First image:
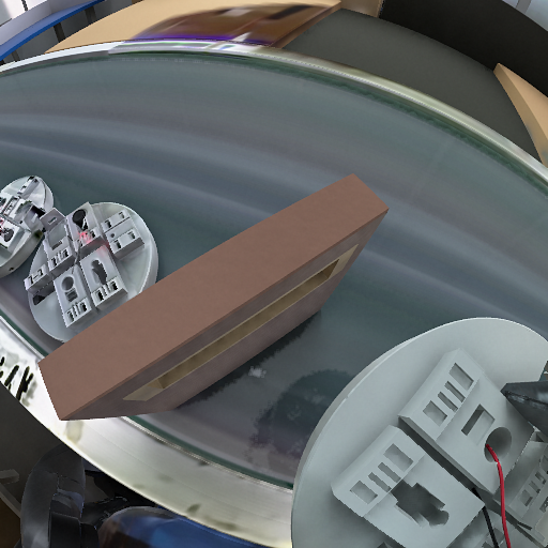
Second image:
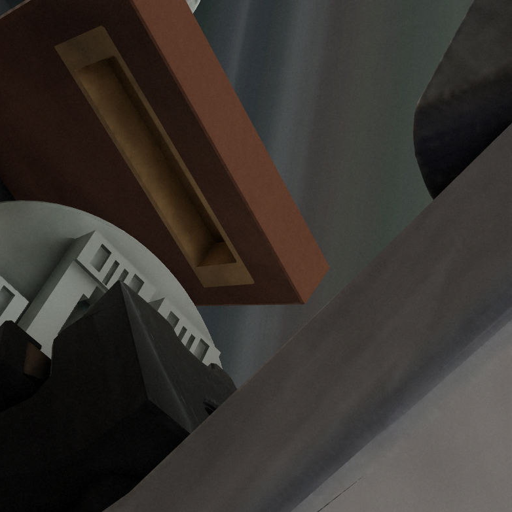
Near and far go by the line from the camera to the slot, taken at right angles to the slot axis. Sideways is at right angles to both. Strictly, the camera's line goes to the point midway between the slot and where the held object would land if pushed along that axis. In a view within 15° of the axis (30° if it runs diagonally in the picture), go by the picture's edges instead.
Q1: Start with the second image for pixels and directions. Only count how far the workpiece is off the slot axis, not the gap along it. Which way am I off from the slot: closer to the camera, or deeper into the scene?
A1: Closer to the camera.
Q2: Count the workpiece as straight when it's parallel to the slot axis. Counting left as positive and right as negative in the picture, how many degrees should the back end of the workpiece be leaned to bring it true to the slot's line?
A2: 9°
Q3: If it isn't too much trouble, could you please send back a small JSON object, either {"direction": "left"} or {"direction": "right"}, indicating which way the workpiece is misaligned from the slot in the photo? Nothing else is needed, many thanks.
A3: {"direction": "right"}
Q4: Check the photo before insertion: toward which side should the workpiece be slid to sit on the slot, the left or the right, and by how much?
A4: The left, 15 mm
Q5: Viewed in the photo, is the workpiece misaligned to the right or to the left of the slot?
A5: Right
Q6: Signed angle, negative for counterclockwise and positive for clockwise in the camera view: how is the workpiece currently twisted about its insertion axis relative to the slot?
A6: -8°
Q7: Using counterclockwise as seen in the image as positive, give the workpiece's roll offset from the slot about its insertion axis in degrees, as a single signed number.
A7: 8
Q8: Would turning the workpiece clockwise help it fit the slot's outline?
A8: Yes.
